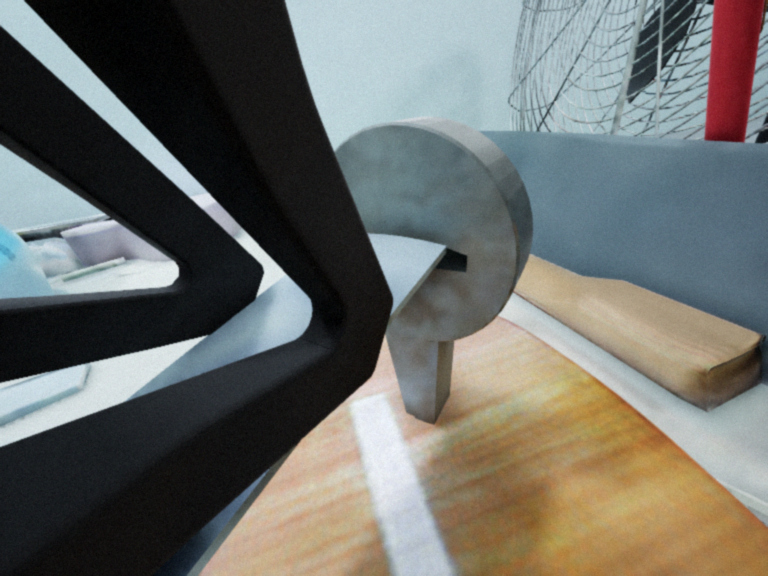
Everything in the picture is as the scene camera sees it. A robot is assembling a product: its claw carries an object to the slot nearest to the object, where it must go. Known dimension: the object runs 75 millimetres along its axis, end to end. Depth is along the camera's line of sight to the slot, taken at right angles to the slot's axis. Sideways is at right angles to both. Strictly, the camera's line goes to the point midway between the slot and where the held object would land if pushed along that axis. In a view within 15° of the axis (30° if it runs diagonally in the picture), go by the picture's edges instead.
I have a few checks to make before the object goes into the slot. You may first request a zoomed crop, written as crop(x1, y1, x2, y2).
crop(180, 100, 510, 430)
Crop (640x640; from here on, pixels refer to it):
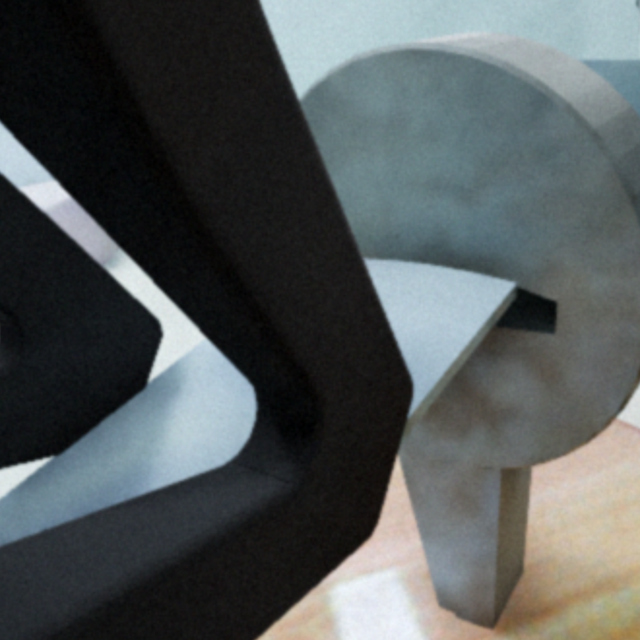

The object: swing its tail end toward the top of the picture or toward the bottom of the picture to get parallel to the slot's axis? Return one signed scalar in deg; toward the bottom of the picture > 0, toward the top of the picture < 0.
-6

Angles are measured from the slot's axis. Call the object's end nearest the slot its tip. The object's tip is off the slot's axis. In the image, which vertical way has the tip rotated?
Up

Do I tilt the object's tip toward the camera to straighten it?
No.

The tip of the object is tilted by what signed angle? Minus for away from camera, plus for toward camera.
+6°
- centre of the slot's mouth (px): (422, 291)
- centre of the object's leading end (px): (400, 272)
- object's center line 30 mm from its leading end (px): (253, 412)
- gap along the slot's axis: 1 mm
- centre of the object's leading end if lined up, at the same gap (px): (417, 296)
